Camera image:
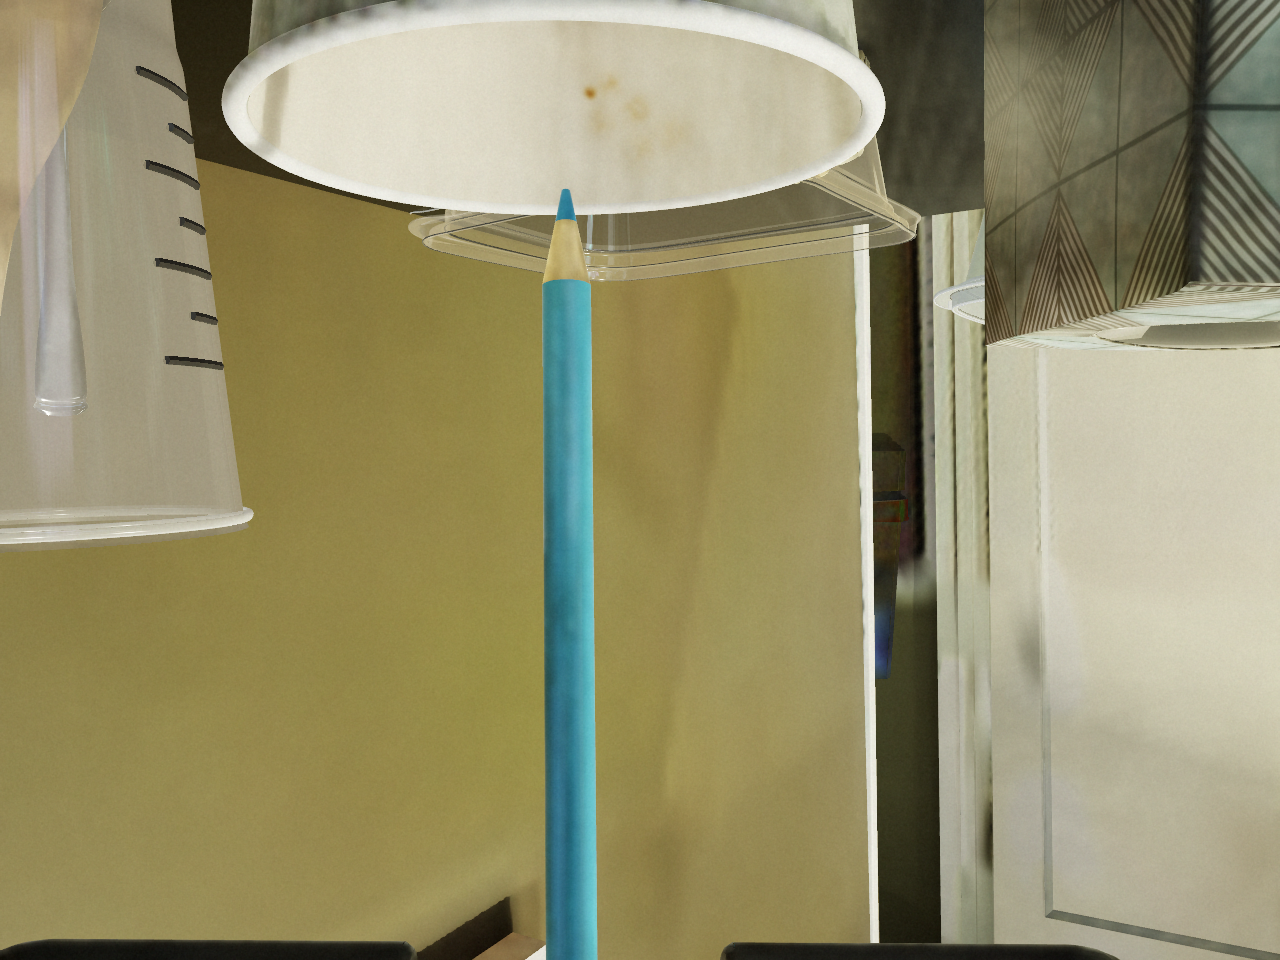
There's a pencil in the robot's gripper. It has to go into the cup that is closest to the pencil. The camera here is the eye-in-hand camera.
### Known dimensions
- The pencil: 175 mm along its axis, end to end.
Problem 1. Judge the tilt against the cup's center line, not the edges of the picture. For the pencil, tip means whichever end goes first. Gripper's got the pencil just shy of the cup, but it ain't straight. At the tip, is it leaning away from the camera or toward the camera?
Away
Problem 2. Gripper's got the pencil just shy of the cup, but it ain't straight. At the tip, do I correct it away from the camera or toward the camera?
Toward
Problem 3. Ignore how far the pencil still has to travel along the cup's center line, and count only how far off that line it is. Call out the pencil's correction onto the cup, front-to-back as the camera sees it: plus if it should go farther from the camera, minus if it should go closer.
-5.6 mm
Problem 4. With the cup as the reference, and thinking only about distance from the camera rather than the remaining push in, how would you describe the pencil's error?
Further from the camera than the target
